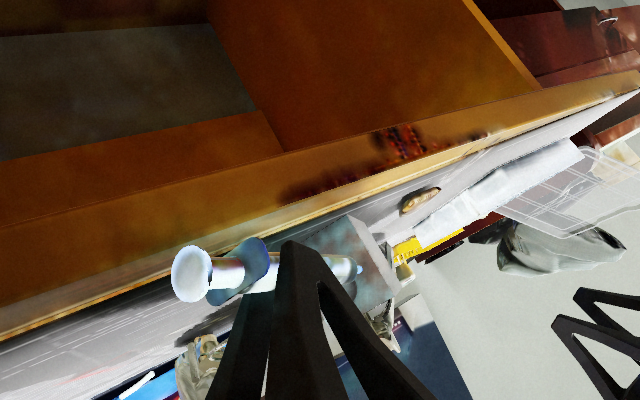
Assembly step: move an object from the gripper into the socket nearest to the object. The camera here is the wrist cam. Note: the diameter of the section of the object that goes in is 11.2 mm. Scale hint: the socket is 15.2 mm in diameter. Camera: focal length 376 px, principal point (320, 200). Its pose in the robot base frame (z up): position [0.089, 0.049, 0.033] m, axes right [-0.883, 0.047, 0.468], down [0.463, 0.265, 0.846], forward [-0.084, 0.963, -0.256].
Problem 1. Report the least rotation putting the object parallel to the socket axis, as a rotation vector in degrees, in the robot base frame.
[-9, -2, -14]

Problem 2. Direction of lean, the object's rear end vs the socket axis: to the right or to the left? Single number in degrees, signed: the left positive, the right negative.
16

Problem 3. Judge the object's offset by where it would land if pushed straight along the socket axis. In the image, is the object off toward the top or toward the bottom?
Top

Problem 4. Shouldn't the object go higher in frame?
No

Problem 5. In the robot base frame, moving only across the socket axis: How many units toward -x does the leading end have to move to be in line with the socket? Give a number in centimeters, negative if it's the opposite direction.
-1.24

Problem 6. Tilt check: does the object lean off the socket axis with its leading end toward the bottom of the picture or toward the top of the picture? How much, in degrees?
Down, 1 deg

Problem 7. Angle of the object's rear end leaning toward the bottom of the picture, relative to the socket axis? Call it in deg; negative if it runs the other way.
-1

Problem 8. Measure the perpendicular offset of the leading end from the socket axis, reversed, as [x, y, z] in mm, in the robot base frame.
[12.4, 3.3, 3.2]

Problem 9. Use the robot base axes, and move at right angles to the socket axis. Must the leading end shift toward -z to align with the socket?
No

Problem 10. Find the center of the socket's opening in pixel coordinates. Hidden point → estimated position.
(340, 289)

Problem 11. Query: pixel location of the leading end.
(359, 269)

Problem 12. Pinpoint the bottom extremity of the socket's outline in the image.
(340, 307)

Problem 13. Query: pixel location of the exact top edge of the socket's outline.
(340, 271)

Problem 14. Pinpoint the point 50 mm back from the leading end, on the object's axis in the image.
(286, 270)

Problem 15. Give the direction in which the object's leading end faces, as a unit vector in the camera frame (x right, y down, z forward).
[0.54, 0.14, 0.83]

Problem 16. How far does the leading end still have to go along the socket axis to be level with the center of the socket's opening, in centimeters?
Can't tell exactly from nearly end-on: about 0.20 to 2.00 cm. A side view would help.

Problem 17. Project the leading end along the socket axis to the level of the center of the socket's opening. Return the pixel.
(361, 268)
